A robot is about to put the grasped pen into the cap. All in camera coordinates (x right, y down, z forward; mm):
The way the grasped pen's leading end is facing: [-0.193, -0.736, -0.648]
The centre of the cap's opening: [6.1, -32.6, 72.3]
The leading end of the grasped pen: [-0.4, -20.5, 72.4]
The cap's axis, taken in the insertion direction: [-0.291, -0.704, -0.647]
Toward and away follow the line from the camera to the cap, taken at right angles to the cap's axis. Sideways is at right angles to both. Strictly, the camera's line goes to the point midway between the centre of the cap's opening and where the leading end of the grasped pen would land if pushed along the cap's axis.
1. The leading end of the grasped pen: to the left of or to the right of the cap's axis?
Left
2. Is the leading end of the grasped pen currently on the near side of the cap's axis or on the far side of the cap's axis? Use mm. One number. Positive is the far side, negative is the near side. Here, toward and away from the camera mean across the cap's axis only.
-7.4
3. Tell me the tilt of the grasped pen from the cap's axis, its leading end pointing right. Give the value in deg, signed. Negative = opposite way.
+5.8
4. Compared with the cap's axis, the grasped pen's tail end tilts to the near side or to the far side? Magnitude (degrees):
0.7° to the near side
